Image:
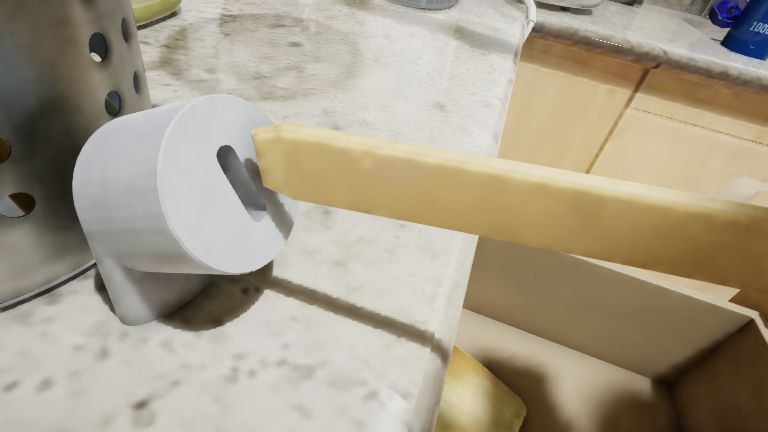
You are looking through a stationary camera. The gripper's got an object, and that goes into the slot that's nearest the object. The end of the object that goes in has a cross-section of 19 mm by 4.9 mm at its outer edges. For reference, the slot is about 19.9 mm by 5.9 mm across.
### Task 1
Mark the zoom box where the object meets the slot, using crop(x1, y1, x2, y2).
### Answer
crop(70, 0, 500, 430)
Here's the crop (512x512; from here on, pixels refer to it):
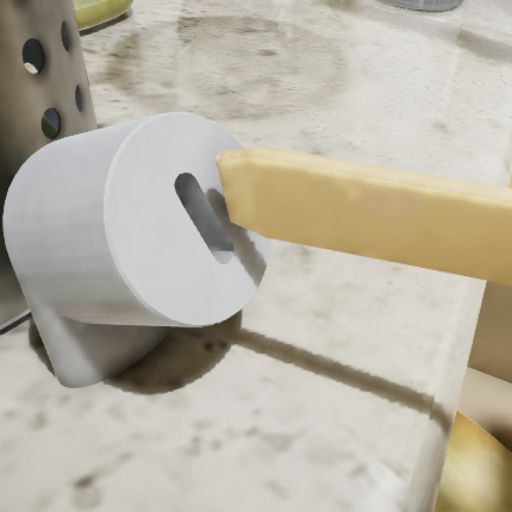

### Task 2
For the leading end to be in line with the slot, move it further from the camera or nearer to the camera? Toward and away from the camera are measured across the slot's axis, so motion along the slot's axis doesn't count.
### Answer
Nearer

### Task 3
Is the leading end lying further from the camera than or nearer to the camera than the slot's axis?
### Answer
Further

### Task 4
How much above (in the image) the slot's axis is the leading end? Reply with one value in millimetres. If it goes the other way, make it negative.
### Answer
5.7

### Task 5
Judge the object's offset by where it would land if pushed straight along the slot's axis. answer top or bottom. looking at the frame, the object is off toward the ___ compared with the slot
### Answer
top

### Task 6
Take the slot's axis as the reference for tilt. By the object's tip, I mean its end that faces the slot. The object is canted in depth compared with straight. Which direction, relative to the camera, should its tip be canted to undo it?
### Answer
Away from the camera

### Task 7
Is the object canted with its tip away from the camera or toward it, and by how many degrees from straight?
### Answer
Tip toward the camera, 8°

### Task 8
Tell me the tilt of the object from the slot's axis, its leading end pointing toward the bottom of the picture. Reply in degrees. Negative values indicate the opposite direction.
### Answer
-16

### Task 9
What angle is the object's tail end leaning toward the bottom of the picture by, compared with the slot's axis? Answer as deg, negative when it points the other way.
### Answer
16
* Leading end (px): (225, 187)
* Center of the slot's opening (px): (206, 220)
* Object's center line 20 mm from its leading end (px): (322, 205)
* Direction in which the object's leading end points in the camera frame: [-0.94, -0.20, 0.26]
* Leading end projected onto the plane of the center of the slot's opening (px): (206, 189)
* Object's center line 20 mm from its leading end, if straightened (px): (314, 175)
